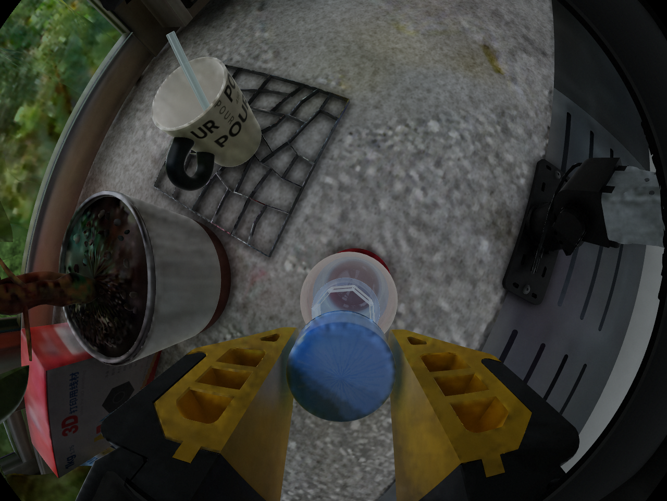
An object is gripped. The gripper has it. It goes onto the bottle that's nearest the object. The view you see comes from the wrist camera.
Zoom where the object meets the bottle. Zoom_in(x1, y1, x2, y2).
zoom_in(260, 220, 450, 410)
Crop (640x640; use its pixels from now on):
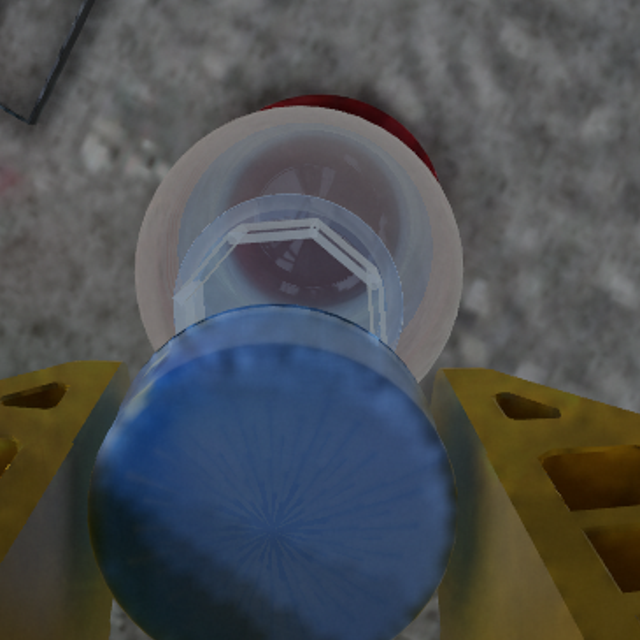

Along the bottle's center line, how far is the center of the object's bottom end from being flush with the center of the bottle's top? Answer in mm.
Unclear from nearly end-on: roughly 11 to 23 mm. A look from the side would help.
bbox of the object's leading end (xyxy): [115, 301, 434, 598]

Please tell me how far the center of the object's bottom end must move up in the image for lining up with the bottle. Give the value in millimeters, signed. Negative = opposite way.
+9

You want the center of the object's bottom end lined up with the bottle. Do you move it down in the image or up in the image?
up
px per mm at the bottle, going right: 8.5
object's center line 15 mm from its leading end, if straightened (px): (263,510)
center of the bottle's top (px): (279,334)
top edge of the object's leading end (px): (275,301)
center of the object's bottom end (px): (274,457)
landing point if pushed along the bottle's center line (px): (284,411)
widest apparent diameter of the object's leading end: 319 px
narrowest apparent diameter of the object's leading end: 296 px
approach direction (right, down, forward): [0.09, 0.07, 0.99]

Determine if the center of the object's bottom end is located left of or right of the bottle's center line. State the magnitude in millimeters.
right, 1 mm

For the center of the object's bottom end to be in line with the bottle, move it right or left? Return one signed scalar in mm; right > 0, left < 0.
-1
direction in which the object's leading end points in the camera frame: [0.04, 0.06, 1.00]

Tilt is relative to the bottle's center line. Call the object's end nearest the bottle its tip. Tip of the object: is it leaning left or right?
Left.

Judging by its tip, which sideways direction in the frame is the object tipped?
Left
